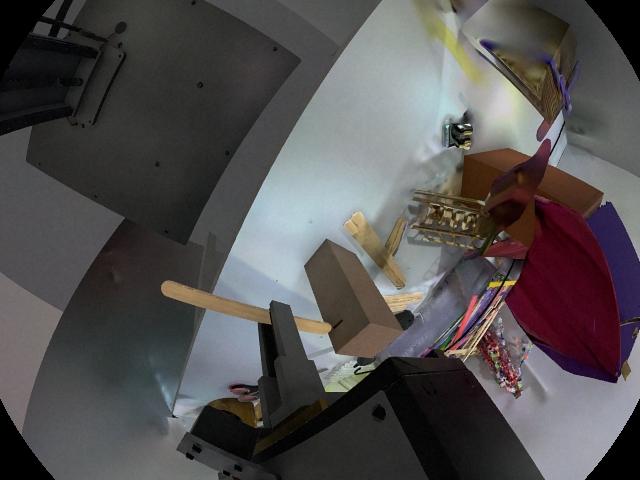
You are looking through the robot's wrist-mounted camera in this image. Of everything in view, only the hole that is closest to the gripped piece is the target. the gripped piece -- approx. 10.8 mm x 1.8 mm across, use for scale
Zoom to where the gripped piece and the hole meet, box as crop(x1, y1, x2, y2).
crop(280, 280, 380, 380)
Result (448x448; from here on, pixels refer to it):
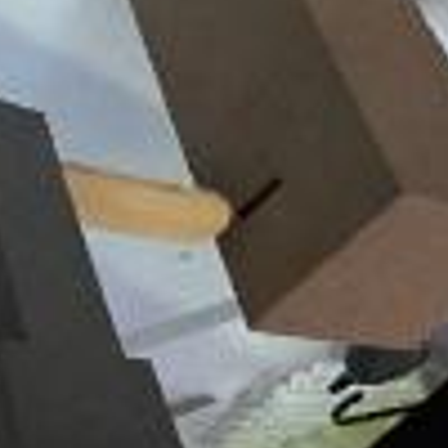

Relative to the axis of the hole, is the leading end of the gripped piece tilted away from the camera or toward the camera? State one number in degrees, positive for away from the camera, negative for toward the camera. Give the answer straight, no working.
-3

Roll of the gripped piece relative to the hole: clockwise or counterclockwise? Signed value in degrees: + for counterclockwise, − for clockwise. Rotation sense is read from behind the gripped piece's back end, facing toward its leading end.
11

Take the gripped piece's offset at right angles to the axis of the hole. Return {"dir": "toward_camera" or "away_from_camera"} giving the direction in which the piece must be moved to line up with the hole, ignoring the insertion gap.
{"dir": "toward_camera"}

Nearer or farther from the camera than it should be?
farther
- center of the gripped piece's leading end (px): (225, 223)
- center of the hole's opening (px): (259, 199)
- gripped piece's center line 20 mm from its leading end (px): (129, 206)
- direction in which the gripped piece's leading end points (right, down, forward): [0.79, 0.35, 0.50]
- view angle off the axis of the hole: 47 degrees
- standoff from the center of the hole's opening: 2.7 mm
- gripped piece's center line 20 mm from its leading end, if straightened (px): (134, 201)
